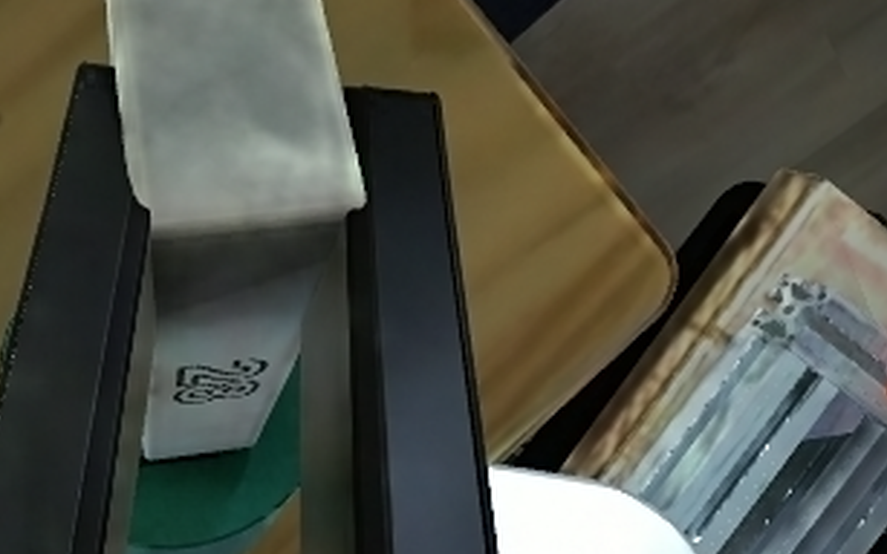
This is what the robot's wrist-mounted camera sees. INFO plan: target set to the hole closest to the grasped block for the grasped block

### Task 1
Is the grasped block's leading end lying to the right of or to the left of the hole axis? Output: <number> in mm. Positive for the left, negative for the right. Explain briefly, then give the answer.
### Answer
Leading end at (189,362), hole at (169,367)
Gap along the axis ≈ 1.4 mm
Pushed straight in, it lands at (189,365)
Its miss has a component of 19.2 px to the right
Scale that way ≈ 7.29 px/mm
Offset = 19.2 / 7.29 = 2.6 mm
Final answer: -2.6

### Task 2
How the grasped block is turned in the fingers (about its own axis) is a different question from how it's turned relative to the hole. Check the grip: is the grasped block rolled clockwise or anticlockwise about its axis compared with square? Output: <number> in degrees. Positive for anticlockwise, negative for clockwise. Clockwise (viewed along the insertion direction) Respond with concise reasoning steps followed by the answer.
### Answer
Across its leading end, its midline runs from (135,369) to (242,355)
Square in the fingers, that would run from (135,357) to (243,368)
So it's rolled about 13° anticlockwise
Final answer: 13

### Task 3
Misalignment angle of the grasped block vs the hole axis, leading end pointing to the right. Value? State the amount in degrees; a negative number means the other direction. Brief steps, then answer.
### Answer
Leading end at (189,362)
50 mm back along its center line: (208,212)
If it were straight, that would be at (203,204)
The difference has a component of 4.6 px to the right
At about 11.12 px/mm, that's 4.6 / 11.12 = 0.4 mm
Its back end leans asin(0.4 / 50) = 0° that way
Final answer: 0

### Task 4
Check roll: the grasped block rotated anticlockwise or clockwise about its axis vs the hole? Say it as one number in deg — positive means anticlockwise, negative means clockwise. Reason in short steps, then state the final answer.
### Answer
Across its leading end, its midline runs from (135,369) to (242,355)
Matched to the hole, that would run from (134,368) to (243,357)
So it's rolled about 1° anticlockwise
Final answer: 1

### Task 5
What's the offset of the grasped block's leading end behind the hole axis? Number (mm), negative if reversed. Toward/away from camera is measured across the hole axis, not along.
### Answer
0.3

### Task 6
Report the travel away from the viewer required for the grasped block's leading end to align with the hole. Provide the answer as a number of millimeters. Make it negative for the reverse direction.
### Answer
-0.3

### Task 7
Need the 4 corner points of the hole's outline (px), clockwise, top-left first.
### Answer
(106,284), (215,274), (238,455), (118,469)

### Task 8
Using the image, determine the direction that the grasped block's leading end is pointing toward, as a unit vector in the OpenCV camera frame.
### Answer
[-0.07, 0.46, 0.89]

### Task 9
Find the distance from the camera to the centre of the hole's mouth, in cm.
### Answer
13.5 cm

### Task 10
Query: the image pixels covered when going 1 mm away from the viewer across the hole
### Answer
7.2

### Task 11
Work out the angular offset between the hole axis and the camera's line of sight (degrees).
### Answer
16 degrees
